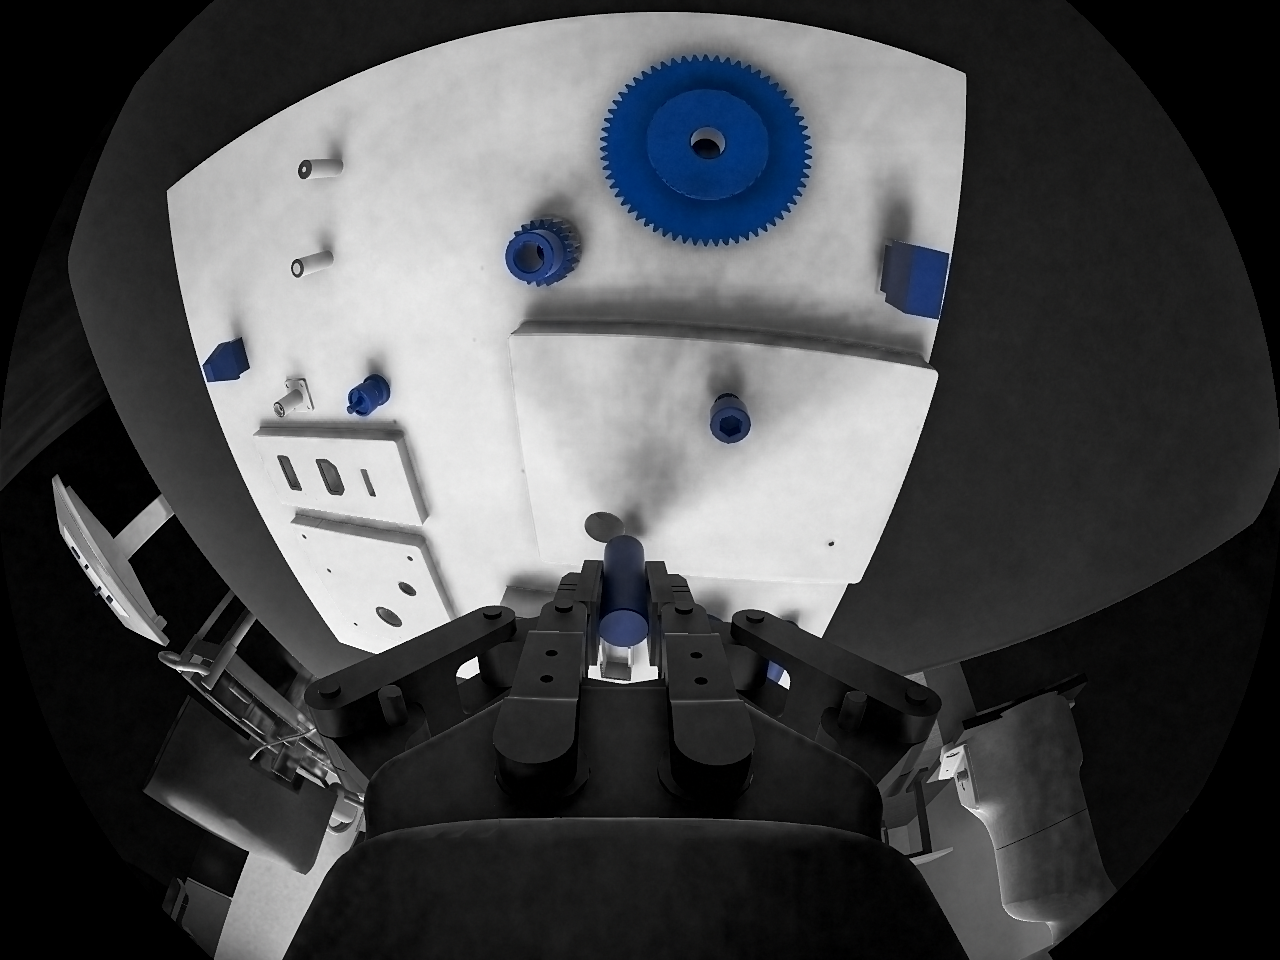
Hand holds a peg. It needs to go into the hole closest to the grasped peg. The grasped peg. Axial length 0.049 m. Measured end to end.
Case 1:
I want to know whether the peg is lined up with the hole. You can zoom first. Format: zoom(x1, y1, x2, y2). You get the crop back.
zoom(480, 480, 740, 740)
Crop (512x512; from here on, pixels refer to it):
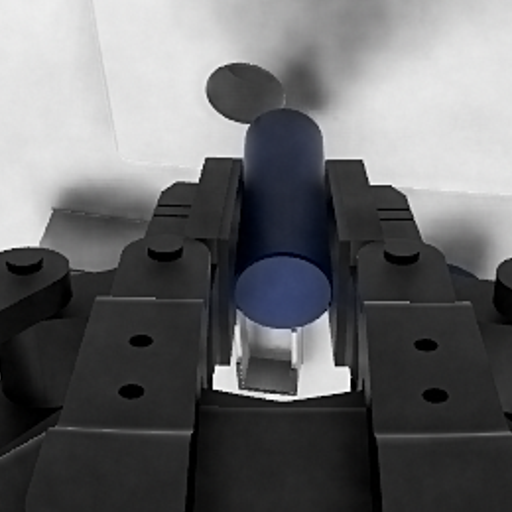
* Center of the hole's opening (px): (245, 94)
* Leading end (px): (283, 141)
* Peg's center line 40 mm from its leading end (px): (283, 260)
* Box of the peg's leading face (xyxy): [244, 107, 322, 174]
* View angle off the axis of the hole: 42°
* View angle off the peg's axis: 30°
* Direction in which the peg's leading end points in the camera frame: [-0.03, -0.35, 0.94]
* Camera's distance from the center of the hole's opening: 18.4 cm
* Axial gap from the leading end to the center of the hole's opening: 8 mm
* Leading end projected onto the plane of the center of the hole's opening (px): (288, 117)

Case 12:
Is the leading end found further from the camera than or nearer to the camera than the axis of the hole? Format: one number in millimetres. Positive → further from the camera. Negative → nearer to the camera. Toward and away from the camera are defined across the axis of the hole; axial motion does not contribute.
4

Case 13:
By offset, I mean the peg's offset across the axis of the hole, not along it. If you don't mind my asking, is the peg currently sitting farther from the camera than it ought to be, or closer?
farther

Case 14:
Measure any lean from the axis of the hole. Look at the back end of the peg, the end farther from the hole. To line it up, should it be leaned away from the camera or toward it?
Away

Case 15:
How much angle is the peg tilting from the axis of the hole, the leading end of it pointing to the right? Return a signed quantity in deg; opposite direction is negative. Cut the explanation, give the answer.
-5

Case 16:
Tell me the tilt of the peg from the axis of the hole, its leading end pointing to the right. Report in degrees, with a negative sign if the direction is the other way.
-5
